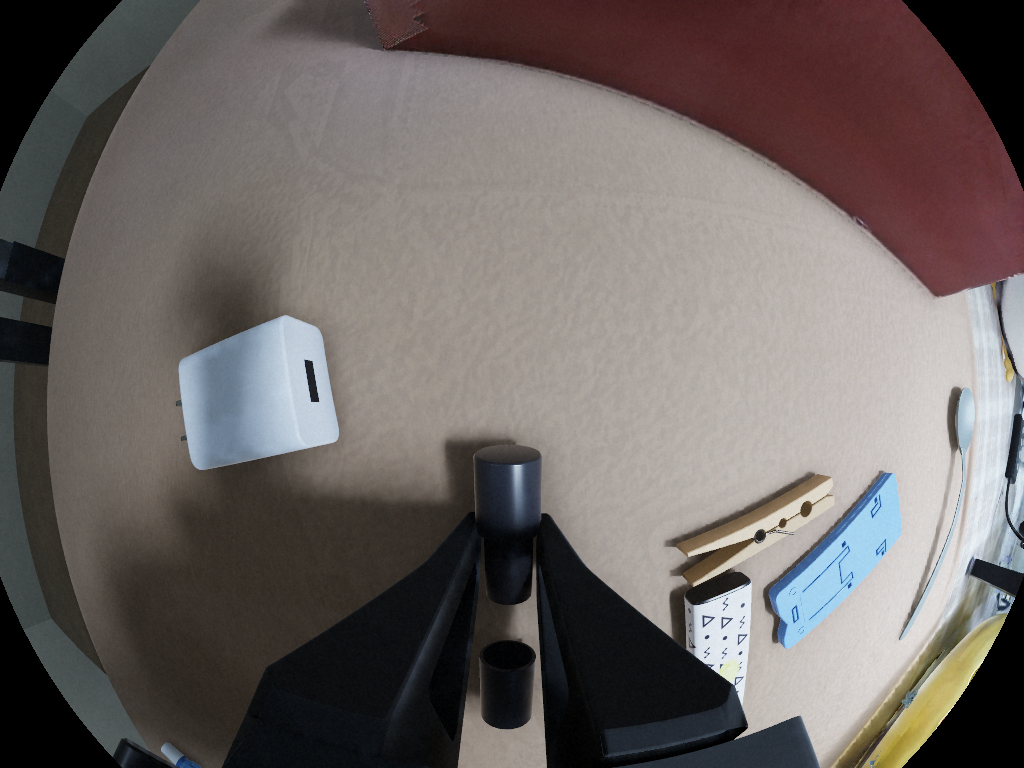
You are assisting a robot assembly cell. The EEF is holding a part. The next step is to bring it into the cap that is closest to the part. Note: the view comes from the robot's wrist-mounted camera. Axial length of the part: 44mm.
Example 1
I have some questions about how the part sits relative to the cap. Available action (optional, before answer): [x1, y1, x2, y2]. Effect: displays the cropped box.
[340, 380, 700, 740]
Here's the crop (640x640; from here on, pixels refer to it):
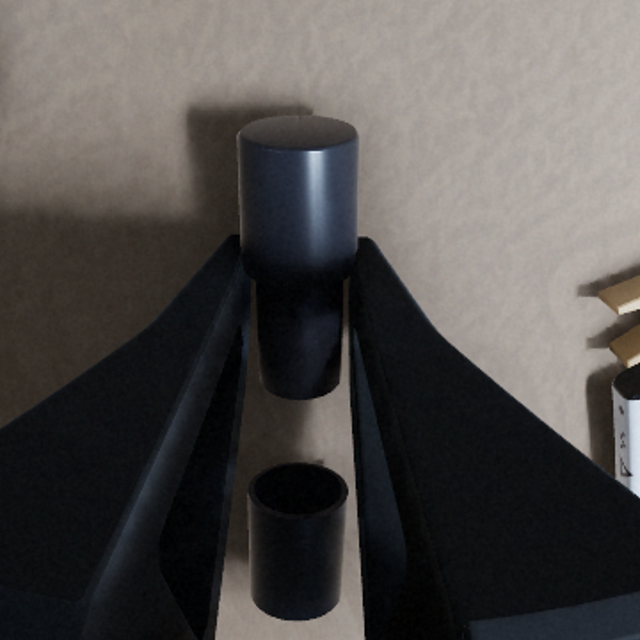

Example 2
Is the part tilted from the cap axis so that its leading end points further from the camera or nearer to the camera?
Further

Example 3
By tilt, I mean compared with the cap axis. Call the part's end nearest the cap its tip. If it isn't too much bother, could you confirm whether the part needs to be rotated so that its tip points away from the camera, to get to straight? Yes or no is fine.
No

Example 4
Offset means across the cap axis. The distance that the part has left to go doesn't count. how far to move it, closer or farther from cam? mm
closer, 1.9 mm

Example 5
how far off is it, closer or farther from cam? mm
farther, 1.9 mm

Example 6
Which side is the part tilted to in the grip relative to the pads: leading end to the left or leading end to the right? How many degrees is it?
Right, 1°

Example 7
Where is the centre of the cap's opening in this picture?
[298, 488]

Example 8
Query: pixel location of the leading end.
[300, 375]

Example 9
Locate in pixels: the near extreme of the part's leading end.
[299, 400]

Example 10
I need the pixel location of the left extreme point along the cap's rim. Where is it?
[253, 487]

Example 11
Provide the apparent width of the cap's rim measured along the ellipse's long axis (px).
88 px

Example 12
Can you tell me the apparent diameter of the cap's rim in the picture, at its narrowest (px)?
50 px

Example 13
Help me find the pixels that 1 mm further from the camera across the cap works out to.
3.2

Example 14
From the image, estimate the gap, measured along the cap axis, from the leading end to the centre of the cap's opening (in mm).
23.5 mm

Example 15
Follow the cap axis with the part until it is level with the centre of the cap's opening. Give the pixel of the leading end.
[297, 482]

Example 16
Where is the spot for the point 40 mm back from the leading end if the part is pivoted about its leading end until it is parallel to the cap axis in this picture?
[305, 144]
